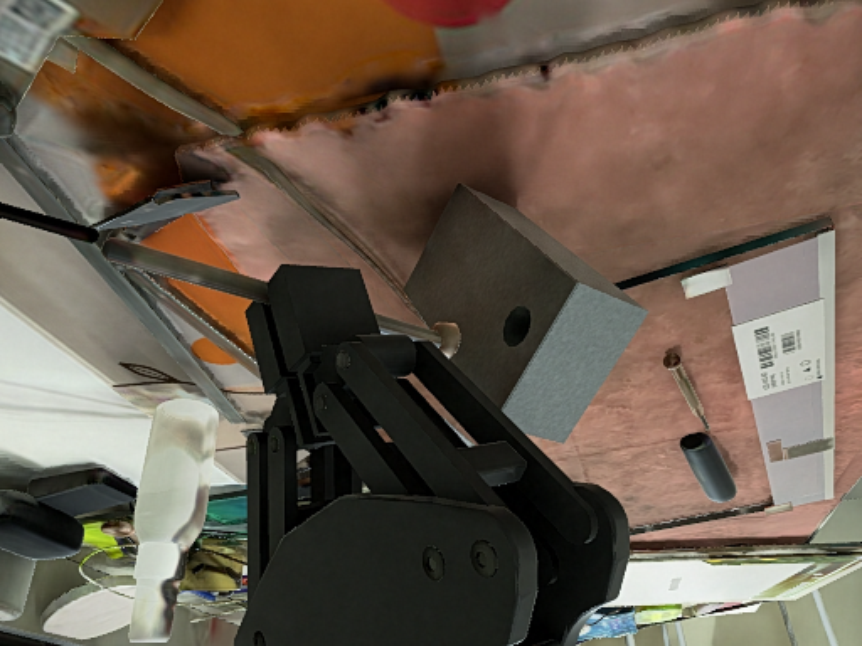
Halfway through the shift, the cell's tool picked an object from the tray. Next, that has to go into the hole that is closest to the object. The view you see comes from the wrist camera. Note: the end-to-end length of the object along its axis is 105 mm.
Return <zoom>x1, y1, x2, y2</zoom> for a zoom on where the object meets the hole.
<zoom>310, 260, 550, 500</zoom>
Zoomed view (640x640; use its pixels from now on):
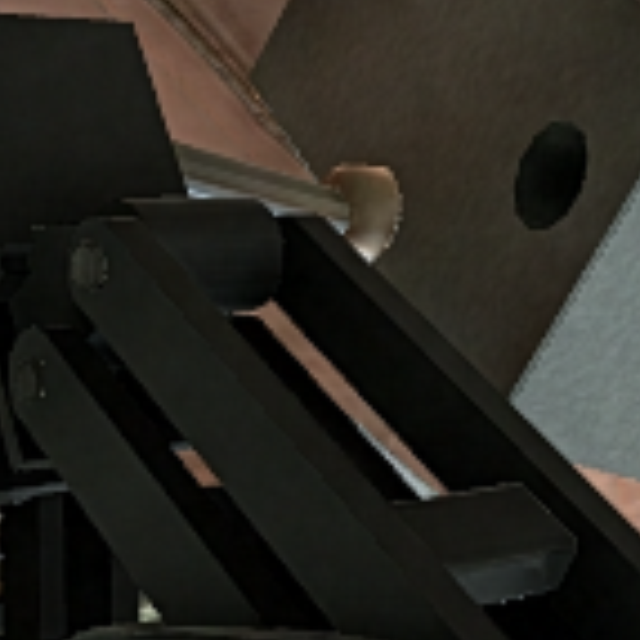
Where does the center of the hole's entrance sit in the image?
(549, 175)
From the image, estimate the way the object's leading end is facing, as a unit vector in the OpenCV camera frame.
[0.83, 0.25, 0.51]
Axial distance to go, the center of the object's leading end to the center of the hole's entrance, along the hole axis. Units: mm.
16.4 mm
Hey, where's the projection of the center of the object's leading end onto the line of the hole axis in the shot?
(408, 124)
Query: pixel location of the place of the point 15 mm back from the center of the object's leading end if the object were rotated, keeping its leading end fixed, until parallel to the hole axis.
(234, 173)
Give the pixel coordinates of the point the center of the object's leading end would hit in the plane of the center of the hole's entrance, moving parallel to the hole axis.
(520, 265)
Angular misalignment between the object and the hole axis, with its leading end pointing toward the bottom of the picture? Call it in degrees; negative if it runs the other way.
-1
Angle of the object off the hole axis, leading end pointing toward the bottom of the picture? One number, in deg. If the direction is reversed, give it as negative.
-1
